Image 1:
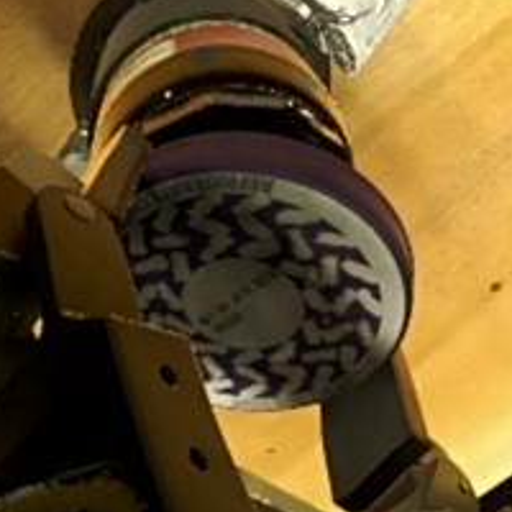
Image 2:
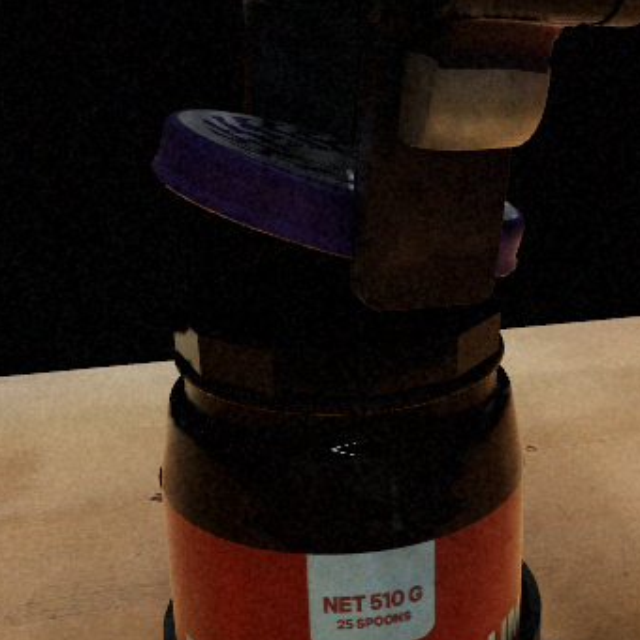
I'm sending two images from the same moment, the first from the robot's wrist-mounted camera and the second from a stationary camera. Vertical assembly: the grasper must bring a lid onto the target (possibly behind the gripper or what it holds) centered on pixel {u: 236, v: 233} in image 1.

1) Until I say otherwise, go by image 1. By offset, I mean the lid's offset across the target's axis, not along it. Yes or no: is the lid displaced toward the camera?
No
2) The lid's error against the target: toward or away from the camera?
Away
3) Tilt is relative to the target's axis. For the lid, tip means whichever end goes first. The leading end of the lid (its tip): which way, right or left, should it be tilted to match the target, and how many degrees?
Left, 15°
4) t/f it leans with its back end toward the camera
false
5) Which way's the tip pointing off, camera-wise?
Toward the camera.
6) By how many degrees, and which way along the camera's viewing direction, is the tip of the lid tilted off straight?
8° toward the camera
